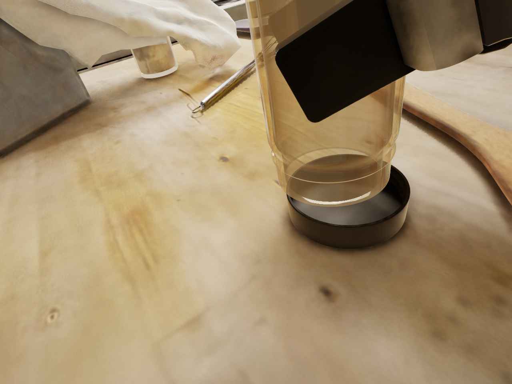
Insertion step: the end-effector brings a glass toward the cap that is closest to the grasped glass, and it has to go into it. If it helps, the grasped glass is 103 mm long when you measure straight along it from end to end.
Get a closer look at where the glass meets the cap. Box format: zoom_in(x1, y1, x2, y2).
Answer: zoom_in(170, 0, 470, 300)
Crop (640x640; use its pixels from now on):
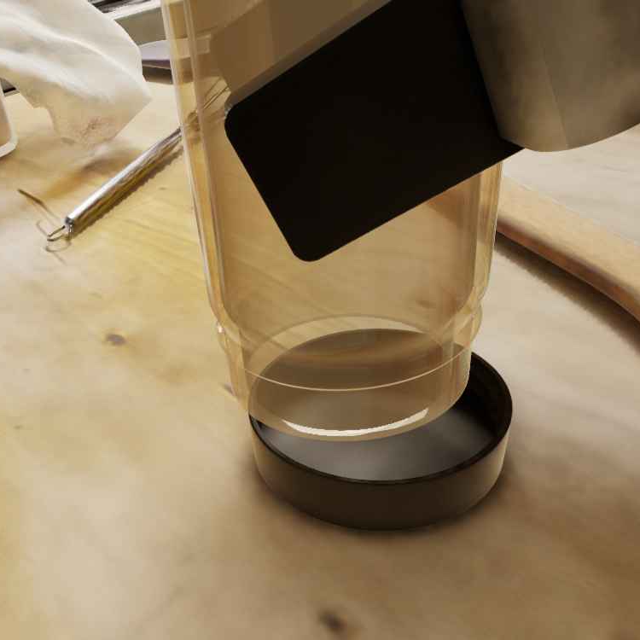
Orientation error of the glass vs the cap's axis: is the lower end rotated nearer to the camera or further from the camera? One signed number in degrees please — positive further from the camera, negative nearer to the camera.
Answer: -1
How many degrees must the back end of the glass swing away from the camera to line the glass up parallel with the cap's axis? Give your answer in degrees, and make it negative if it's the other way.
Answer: -1
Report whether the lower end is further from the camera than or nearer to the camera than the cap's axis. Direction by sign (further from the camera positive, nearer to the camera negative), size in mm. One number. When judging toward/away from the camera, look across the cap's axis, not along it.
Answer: 1.4
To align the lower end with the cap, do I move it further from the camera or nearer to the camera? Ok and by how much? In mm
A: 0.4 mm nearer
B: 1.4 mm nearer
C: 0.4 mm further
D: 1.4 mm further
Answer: B
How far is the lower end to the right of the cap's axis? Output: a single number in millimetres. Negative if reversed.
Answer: -5.4
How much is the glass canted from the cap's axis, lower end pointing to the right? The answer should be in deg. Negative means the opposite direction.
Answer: 0
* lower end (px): (344, 367)
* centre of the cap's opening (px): (373, 395)
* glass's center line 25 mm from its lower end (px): (341, 246)
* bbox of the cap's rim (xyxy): [253, 331, 504, 480]
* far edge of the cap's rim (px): (371, 330)
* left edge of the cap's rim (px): (253, 396)
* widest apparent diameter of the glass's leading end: 239 px
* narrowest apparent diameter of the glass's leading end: 131 px
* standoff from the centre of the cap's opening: 5.9 mm
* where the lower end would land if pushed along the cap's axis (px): (344, 391)
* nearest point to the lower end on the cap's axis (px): (373, 371)
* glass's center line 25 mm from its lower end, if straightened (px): (341, 248)
